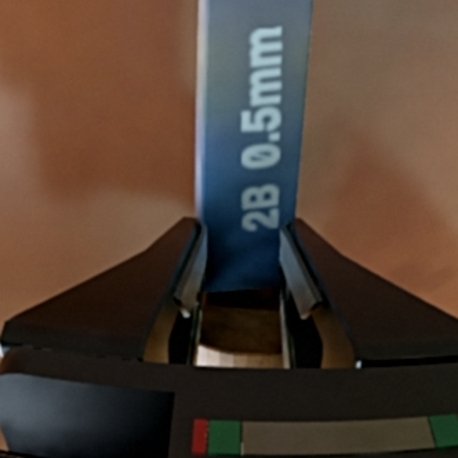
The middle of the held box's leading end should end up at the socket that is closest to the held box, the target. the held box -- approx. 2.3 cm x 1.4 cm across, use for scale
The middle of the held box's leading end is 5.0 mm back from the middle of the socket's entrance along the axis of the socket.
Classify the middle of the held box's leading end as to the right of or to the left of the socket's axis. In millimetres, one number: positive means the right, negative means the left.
-1.9
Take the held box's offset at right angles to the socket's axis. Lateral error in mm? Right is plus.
-1.9 mm
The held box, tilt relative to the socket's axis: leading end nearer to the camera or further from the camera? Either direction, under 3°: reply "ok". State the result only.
ok
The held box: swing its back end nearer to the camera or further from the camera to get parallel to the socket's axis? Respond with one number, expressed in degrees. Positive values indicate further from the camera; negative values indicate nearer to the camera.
1
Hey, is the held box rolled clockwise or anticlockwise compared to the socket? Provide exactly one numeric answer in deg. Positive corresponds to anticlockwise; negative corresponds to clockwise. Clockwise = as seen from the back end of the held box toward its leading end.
15
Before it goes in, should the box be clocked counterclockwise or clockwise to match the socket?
clockwise
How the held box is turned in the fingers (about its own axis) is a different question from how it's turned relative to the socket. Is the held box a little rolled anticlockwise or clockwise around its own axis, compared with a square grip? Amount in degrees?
anticlockwise, 11°
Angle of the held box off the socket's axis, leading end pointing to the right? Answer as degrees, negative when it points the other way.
1
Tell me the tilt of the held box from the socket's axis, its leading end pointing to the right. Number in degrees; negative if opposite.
1
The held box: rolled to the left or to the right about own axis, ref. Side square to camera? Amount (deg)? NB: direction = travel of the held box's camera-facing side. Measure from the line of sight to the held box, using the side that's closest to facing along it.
right, 11°
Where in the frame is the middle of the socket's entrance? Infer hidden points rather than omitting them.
x=247, y=290
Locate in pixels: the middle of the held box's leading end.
x=241, y=274
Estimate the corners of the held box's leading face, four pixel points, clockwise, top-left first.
x=194, y=261, x=277, y=255, x=289, y=287, x=201, y=294
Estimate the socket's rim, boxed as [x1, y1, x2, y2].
[199, 270, 292, 311]
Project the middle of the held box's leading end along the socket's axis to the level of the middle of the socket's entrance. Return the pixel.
x=240, y=288
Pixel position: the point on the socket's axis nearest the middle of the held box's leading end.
x=248, y=276
